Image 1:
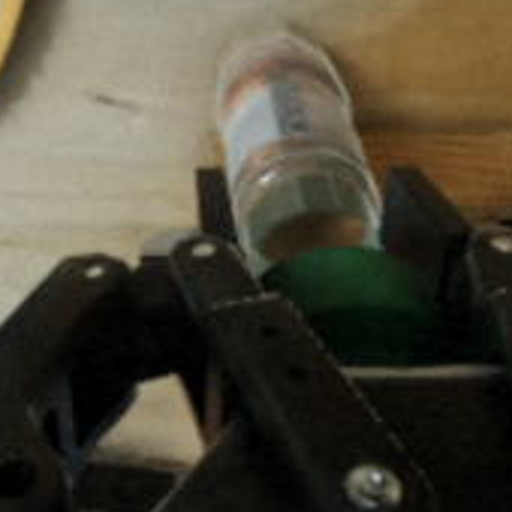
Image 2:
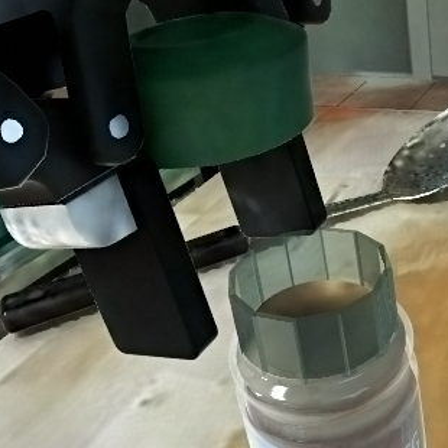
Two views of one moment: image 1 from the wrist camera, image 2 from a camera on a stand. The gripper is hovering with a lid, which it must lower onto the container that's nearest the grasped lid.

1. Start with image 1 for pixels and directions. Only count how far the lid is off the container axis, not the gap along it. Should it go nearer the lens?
No

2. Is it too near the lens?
Yes

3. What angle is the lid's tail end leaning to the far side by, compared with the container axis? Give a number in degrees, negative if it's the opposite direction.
1
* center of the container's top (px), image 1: x=317, y=261
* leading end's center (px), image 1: x=332, y=320
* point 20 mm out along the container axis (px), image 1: x=331, y=319
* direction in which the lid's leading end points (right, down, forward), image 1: [0.01, -0.55, 0.84]
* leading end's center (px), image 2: x=214, y=125
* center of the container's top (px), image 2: x=308, y=269
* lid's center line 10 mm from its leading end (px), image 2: x=204, y=77
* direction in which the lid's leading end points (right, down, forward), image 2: [0.14, 0.92, 0.37]
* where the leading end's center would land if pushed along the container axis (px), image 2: x=244, y=270
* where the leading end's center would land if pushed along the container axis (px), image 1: x=306, y=218

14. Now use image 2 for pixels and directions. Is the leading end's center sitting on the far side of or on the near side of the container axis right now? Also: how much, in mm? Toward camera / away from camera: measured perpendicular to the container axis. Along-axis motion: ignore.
5 mm to the far side
